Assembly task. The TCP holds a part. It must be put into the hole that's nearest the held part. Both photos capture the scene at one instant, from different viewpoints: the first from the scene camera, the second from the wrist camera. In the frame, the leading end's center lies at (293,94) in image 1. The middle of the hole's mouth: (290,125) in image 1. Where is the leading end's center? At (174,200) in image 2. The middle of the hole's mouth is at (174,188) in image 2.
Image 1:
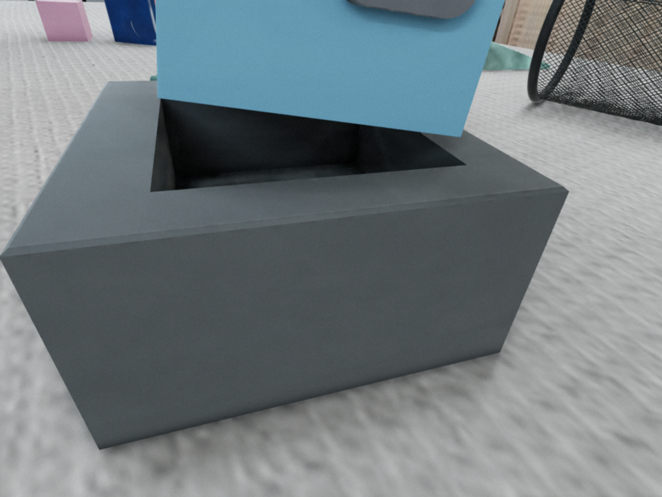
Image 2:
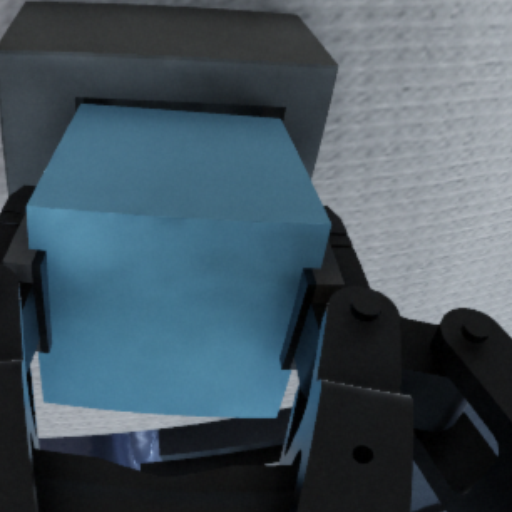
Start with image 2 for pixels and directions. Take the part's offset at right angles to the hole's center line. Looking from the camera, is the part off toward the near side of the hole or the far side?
Near side

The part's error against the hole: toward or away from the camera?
Toward

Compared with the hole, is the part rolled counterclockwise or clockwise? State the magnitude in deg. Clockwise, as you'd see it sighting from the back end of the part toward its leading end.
0°

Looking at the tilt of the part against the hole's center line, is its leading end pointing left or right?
right

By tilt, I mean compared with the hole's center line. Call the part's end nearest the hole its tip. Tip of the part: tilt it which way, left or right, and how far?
3° to the left

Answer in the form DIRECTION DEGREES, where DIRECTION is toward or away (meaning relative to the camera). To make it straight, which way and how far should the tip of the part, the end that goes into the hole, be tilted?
toward 10

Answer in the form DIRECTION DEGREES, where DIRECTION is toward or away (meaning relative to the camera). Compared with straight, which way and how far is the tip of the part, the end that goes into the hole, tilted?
away 10

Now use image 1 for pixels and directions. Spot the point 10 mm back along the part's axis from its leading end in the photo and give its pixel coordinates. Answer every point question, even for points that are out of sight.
(300,41)

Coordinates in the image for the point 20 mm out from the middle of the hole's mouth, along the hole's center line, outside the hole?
(290,19)

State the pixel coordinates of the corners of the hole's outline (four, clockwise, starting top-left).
(160,97), (362,92), (468,165), (148,192)

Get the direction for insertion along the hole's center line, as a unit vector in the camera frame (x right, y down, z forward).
[-0.05, 0.82, 0.56]

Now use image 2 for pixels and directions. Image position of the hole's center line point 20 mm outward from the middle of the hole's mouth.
(178,237)

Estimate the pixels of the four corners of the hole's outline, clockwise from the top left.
(74,97), (286,105), (252,259), (79,255)

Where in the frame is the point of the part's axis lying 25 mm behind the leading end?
(171,254)

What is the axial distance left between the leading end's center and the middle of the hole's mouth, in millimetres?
6 mm

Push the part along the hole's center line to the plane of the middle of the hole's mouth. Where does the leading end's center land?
(172,186)

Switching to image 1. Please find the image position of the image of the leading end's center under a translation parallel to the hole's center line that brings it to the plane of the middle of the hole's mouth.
(293,125)

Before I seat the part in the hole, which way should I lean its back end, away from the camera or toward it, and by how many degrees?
Toward the camera, by 7 degrees.

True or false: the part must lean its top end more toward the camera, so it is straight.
True
